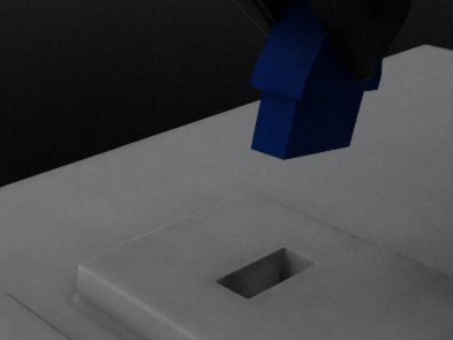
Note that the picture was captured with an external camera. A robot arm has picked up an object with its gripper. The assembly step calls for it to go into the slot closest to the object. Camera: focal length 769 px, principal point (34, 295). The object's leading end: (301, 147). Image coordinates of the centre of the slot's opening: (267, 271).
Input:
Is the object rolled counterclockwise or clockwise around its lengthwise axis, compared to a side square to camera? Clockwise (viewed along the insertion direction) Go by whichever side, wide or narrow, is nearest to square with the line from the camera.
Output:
Clockwise
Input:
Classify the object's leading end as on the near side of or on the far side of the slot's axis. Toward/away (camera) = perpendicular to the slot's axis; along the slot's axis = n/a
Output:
Near side
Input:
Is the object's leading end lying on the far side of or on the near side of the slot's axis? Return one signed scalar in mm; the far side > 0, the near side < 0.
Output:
-1.0
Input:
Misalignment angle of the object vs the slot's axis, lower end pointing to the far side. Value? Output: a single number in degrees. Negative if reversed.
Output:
-7.7
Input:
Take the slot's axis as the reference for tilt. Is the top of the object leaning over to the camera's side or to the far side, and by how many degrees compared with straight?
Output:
To the far side, 7.7 degrees.
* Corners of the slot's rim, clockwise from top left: (215, 280), (284, 246), (318, 262), (248, 299)
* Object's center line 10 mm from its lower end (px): (315, 85)
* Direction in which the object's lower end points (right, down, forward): [-0.07, 0.89, 0.45]
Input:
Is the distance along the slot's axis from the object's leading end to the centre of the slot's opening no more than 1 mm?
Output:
No
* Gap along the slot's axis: 24.6 mm
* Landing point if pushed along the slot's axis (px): (278, 275)
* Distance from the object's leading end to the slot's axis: 2.2 mm
